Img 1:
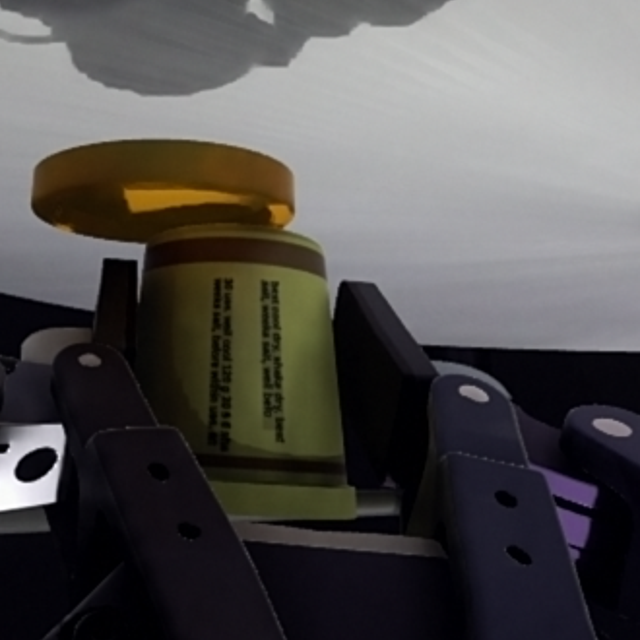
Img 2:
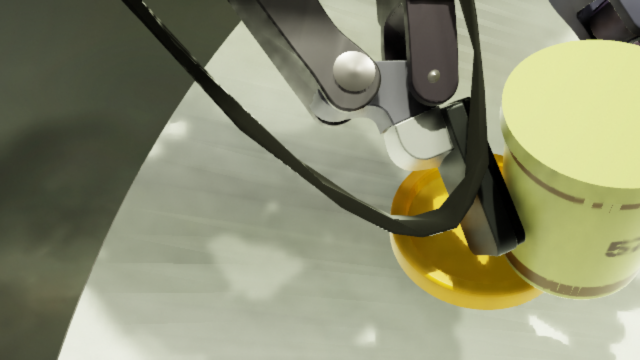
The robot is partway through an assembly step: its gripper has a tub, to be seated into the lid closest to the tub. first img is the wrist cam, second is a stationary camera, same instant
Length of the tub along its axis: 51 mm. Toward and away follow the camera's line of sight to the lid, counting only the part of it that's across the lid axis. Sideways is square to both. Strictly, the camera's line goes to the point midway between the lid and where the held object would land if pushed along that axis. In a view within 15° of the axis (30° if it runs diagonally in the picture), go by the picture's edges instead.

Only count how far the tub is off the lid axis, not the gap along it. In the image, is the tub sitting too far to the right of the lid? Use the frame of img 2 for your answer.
Yes
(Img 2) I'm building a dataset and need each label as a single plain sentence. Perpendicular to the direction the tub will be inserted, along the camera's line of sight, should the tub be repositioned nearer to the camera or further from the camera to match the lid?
It should be repositioned further from the camera.
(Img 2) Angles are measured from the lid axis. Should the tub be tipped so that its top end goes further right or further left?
right
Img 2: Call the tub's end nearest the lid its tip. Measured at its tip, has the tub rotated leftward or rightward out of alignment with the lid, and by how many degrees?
Rightward, 1.8°
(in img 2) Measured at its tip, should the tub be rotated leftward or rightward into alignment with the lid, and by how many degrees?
Leftward, 1.8°
